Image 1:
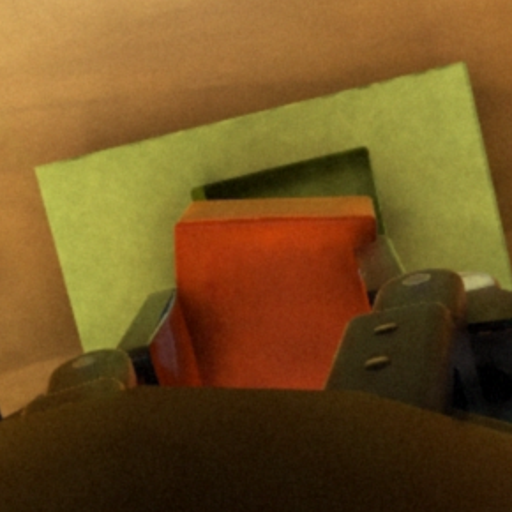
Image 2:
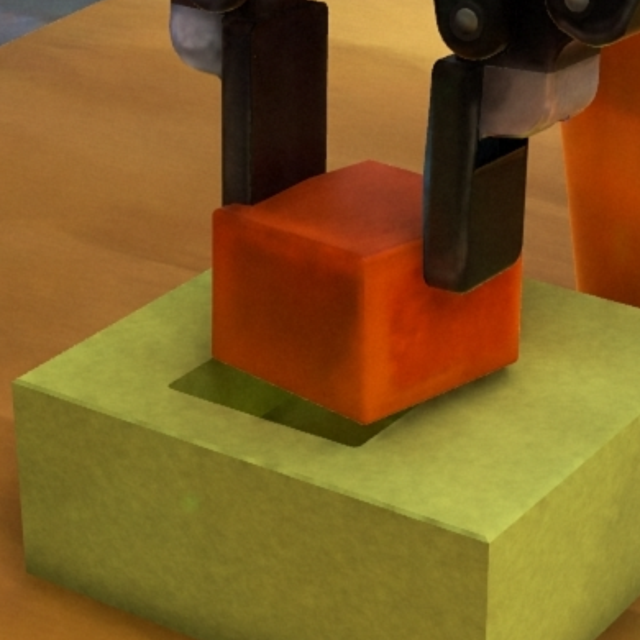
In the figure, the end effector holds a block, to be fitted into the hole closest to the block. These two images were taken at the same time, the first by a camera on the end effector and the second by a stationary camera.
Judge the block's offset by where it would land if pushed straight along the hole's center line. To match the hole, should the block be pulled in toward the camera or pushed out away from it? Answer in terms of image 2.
Pulled in

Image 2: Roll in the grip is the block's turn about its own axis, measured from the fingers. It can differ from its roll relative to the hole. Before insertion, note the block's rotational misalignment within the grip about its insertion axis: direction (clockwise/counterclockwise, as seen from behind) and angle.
Clockwise, 13°

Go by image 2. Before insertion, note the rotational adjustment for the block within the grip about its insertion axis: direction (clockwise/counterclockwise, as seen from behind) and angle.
Counterclockwise, 13°

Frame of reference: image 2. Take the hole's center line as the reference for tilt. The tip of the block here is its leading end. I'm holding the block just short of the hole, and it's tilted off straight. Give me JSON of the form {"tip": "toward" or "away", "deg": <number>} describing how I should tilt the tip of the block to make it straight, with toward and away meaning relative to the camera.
{"tip": "away", "deg": 3}

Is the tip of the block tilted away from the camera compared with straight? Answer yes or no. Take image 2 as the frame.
no

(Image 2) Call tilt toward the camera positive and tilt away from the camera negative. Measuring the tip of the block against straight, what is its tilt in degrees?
+3°

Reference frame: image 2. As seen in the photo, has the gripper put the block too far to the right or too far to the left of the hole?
It has put it too far to the right.

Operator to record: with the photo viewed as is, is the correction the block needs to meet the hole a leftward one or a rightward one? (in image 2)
Leftward

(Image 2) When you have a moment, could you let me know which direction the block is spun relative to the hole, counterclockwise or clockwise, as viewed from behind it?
Clockwise

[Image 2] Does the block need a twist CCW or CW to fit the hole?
It needs a 12° twist CCW.
